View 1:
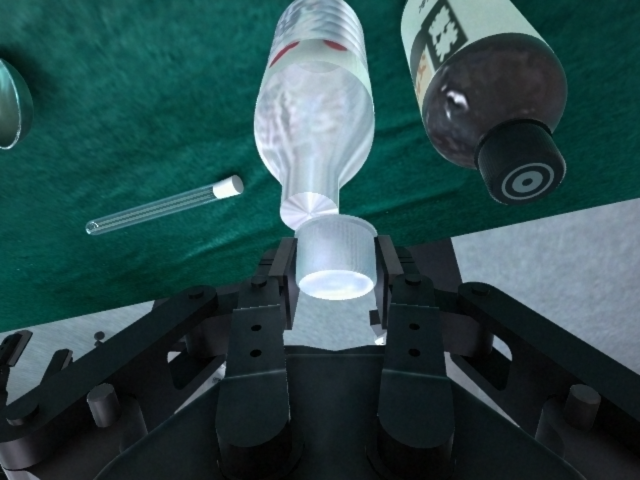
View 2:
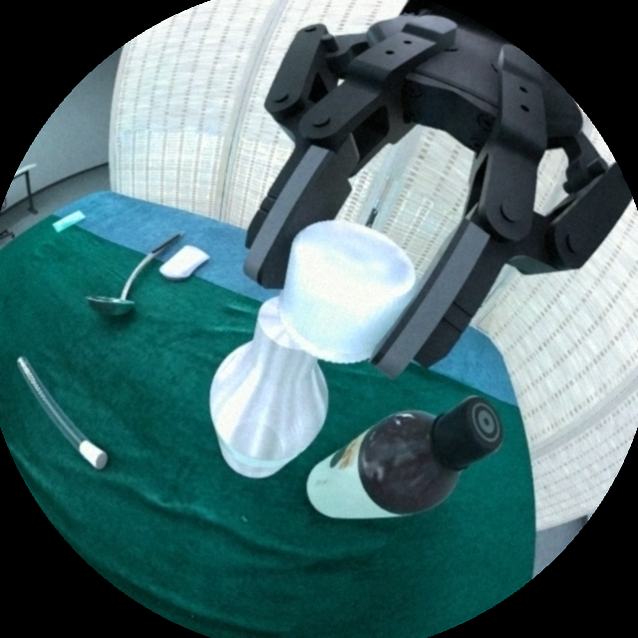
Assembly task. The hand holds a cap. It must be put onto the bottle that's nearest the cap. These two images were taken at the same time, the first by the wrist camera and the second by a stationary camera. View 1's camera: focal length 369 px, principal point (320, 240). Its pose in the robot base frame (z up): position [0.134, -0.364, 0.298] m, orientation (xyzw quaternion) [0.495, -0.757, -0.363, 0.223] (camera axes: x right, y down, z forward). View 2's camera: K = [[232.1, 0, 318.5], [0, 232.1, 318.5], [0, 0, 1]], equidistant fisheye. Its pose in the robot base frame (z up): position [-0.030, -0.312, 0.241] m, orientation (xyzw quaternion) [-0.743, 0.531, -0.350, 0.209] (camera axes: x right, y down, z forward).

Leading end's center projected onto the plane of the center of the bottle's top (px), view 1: (335, 214)
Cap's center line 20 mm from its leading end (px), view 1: (336, 281)
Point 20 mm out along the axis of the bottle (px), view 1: (307, 249)
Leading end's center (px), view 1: (335, 237)
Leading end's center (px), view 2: (336, 311)
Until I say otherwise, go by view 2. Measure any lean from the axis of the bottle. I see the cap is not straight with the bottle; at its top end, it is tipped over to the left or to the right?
It is tipped to the left.
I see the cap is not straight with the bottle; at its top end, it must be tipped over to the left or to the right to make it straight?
It must be tipped to the right.
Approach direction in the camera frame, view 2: [-0.30, 0.68, 0.67]
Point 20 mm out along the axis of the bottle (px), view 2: (311, 273)
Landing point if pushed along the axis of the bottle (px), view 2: (322, 339)
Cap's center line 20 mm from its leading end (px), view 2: (357, 258)
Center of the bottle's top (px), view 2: (295, 319)
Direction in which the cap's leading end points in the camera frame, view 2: [-0.21, 0.60, 0.77]
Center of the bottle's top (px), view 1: (309, 214)
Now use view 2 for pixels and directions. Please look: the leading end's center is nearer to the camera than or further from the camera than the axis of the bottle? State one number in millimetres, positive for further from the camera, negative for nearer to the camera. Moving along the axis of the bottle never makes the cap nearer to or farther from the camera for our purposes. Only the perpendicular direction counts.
-4
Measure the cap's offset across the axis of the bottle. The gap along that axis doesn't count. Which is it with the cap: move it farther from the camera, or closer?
Move it farther from the camera, 4 mm.
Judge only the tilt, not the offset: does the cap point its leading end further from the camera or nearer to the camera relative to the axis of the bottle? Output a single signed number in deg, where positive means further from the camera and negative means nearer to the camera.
8
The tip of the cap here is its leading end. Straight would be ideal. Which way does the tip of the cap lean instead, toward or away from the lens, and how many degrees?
Away from the lens, 8°
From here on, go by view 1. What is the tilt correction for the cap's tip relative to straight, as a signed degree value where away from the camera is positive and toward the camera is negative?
+9°
